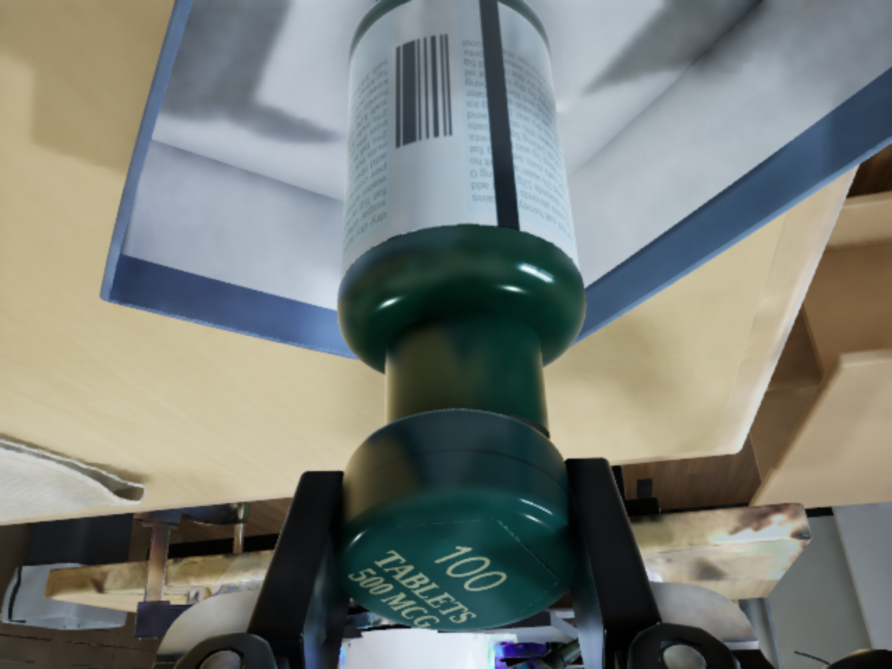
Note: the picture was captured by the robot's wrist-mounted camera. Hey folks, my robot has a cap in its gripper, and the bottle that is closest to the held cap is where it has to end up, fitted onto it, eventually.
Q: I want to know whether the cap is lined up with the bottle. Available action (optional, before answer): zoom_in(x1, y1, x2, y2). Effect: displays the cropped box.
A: zoom_in(260, 309, 620, 669)
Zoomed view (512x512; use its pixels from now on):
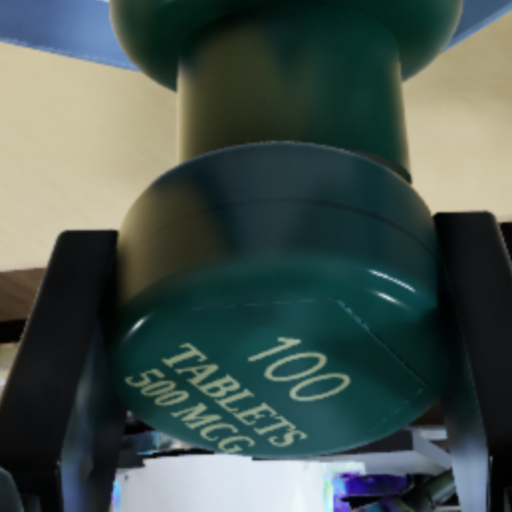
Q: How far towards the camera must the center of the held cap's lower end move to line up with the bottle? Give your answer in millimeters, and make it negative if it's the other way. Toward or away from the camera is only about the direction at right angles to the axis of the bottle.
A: -3.9
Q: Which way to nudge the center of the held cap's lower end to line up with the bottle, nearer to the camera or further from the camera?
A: further
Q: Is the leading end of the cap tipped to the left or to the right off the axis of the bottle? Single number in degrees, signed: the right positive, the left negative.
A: 0
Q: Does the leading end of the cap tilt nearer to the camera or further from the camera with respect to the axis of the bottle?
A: further
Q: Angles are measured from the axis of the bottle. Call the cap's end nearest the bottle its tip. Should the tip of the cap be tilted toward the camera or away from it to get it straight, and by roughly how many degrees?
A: Toward the camera, 22°
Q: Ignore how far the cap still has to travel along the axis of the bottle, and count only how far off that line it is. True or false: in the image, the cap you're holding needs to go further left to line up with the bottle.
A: False
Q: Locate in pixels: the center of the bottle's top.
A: (294,190)
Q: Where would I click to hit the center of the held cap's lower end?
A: (277,248)
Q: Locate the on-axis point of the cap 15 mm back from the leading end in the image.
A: (280,355)
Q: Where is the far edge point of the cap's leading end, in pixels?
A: (281,338)
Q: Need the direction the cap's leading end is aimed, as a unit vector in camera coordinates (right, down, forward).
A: [-0.01, -0.64, 0.76]
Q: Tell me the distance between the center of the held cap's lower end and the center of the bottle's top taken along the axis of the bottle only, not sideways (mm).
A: 8.8 mm
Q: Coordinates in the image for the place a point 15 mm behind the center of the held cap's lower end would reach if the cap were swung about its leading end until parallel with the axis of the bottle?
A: (282,373)
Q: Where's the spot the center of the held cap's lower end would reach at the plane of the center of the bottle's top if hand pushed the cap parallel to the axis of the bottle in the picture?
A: (275,181)
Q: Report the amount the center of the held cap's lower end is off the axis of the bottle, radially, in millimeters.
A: 4.6 mm
